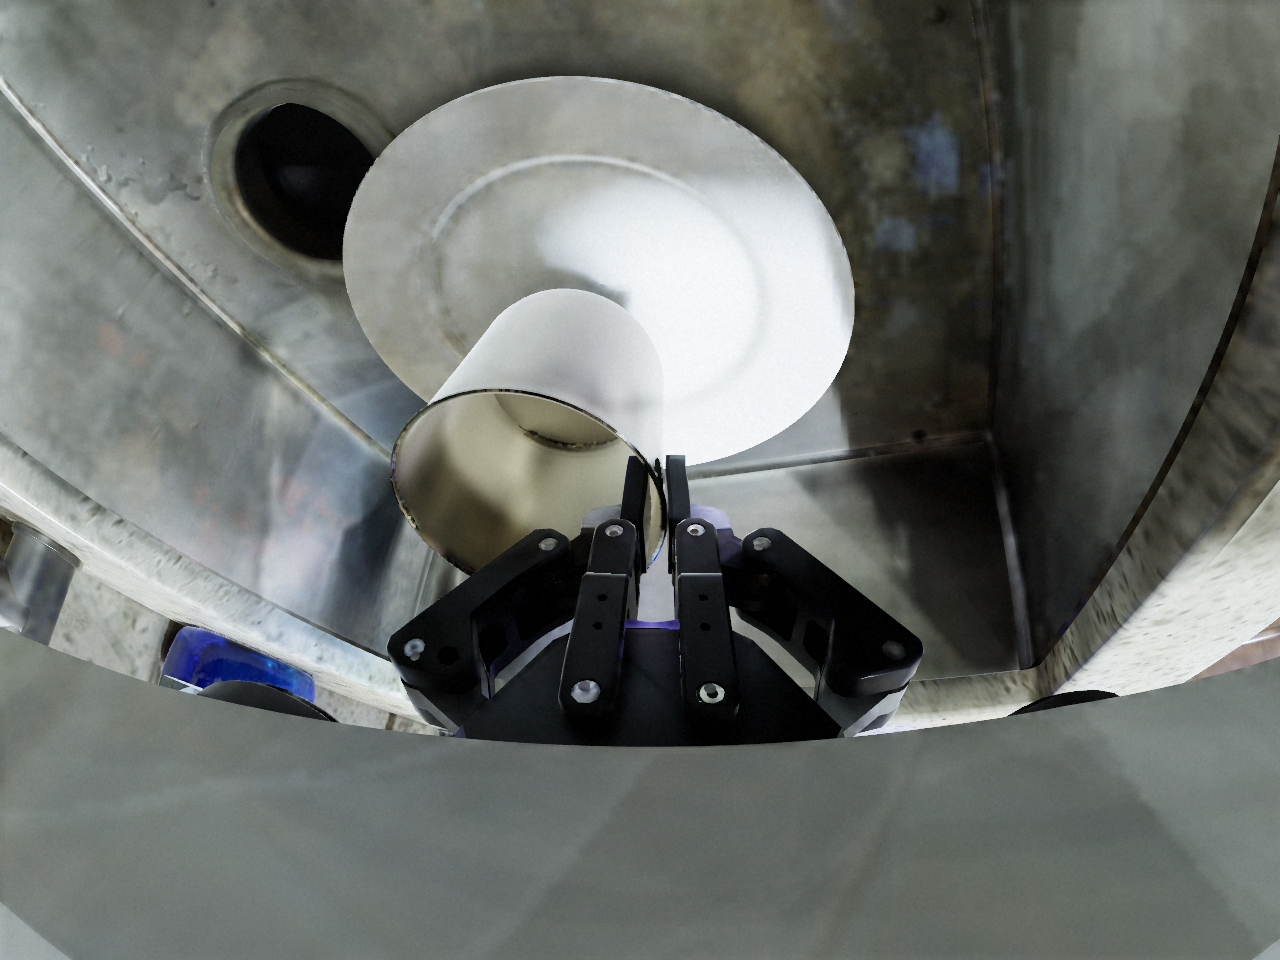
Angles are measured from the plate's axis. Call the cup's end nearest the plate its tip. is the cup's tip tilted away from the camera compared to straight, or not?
yes
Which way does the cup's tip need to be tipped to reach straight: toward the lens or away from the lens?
Toward the lens, by 16°.
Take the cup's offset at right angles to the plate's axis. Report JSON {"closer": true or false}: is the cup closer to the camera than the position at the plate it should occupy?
{"closer": false}
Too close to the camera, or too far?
Too far.
